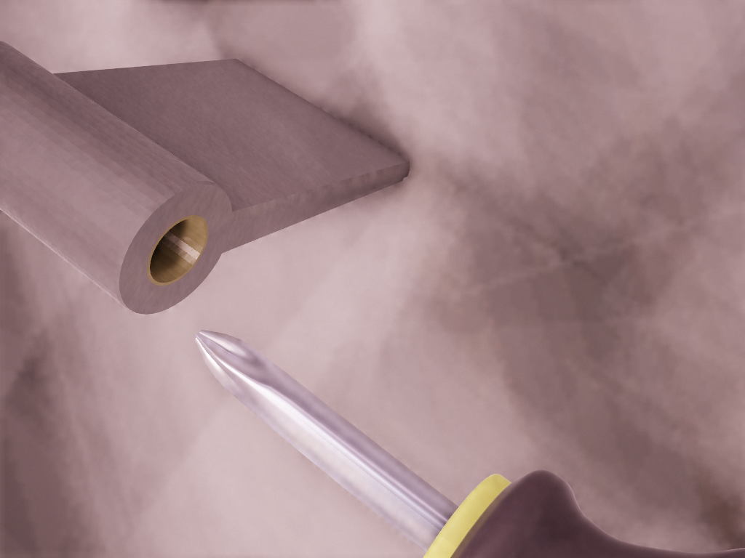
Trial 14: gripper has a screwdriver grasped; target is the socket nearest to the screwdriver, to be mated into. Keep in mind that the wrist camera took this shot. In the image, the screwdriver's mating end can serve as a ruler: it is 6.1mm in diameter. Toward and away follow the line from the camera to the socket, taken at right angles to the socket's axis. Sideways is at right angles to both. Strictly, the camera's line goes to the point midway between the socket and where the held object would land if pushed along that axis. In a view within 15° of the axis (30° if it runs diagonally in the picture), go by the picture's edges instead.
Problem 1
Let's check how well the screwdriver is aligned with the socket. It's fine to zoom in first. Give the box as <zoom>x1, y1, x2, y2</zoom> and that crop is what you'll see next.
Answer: <zoom>20, 150, 380, 510</zoom>
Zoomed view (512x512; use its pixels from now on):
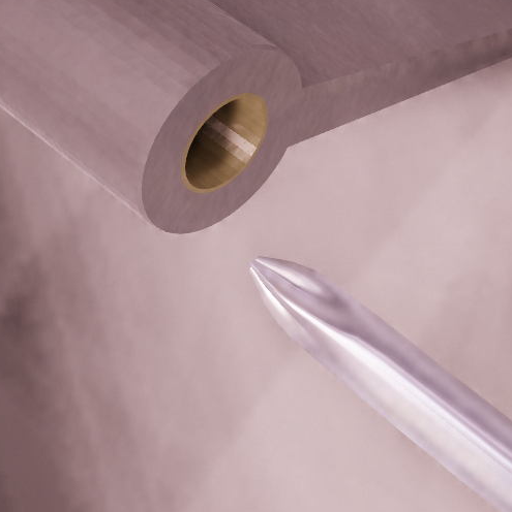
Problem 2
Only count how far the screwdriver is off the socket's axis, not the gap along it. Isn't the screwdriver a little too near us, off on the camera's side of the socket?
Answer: No
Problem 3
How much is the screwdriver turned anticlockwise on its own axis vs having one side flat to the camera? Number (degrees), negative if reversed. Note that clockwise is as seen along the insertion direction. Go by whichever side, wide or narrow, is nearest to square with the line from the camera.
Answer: -30
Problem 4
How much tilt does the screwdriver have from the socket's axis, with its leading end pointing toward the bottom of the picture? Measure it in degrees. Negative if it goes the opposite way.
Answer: -1
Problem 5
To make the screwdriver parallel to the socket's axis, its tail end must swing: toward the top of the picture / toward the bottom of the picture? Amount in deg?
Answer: Up, 1 deg
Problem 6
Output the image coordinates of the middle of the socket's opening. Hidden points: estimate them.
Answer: (226, 143)
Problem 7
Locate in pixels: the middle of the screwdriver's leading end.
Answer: (254, 263)
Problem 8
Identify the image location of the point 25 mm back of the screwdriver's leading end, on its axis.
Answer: (473, 439)
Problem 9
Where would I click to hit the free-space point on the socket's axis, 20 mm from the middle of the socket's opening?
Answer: (405, 274)
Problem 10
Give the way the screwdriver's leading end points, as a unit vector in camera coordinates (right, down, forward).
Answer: [-0.76, -0.53, 0.37]
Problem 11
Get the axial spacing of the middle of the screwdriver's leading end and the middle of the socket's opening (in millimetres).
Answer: 5 mm
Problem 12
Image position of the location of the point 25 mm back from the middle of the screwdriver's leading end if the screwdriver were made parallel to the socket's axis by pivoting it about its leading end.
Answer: (476, 434)
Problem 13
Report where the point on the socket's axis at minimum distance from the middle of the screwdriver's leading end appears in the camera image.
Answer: (269, 175)
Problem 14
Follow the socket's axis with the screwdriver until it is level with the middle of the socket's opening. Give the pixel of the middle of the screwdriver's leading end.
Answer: (214, 232)
